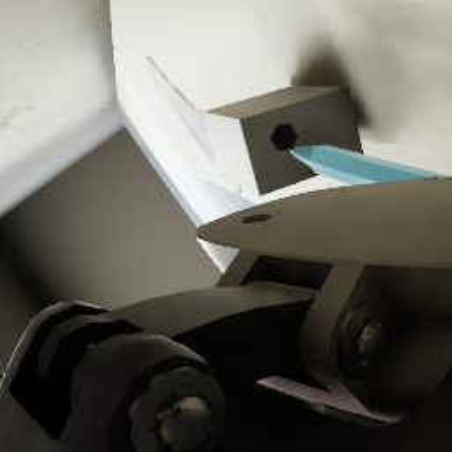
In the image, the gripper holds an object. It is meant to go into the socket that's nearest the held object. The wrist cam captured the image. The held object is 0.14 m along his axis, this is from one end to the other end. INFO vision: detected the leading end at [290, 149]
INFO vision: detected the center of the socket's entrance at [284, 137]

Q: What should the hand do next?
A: Tilt the object's tail end 13° toward the camera, pivoting on its leading end. Shift the object 3.1 mm up in the image and 1.8 mm away from the camera. Then push it straight in.
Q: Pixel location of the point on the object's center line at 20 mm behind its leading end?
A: [334, 162]
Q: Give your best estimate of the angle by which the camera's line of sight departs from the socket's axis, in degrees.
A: 22
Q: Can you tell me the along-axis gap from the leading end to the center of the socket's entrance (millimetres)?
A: 11.4
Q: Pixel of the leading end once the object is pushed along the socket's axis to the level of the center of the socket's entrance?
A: [276, 145]
